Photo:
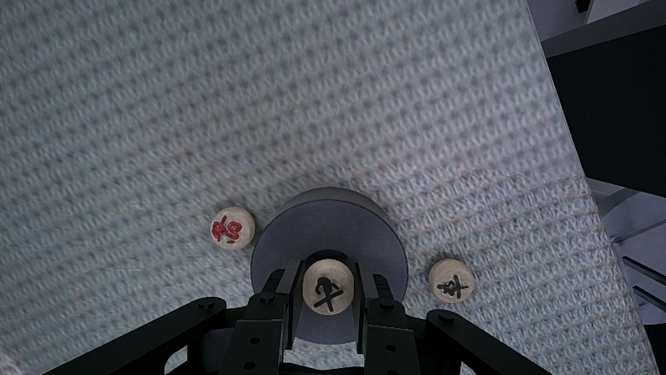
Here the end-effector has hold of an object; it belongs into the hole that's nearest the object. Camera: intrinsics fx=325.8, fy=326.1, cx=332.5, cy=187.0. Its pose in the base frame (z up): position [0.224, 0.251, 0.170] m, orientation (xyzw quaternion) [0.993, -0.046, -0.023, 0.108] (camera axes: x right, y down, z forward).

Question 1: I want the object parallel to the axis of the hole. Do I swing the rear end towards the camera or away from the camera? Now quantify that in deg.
4° away
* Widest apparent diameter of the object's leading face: 49 px
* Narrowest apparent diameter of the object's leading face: 46 px
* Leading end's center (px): (328, 281)
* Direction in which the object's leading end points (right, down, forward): [0.02, -0.14, 0.99]
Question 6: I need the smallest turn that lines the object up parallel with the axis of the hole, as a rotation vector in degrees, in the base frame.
[4, -1, 0]
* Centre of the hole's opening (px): (328, 276)
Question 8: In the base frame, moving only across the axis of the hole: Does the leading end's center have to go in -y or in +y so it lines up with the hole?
-y
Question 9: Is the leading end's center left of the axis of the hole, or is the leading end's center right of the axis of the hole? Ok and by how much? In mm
0.3 mm right
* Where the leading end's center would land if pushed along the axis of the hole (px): (329, 270)
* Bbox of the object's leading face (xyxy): [304, 258, 353, 304]
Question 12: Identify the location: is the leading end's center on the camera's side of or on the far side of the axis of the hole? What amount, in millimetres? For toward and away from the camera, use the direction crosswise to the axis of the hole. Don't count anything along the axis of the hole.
3.2 mm to the camera's side
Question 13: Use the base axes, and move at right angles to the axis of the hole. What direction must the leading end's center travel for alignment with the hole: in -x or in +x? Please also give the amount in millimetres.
0.9 mm -x
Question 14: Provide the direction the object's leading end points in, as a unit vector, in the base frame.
[-0.02, -0.07, -1.00]
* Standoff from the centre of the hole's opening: 11.5 mm
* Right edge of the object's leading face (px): (353, 284)
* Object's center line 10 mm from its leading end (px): (328, 291)
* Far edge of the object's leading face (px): (326, 304)
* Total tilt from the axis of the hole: 4°
